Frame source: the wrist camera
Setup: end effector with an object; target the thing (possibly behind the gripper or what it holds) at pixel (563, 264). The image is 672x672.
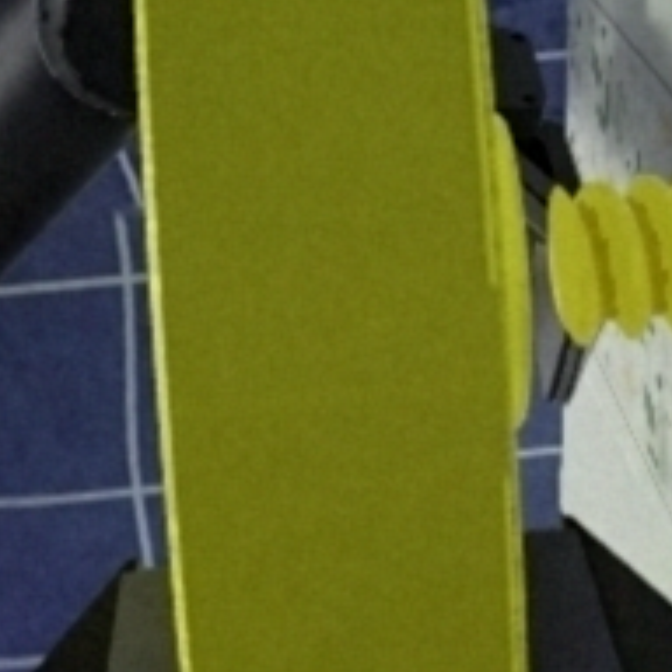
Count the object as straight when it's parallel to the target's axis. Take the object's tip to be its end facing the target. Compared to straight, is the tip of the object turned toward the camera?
Yes

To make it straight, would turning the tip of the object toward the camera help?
No

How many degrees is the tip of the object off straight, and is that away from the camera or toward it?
1.7°, toward the camera
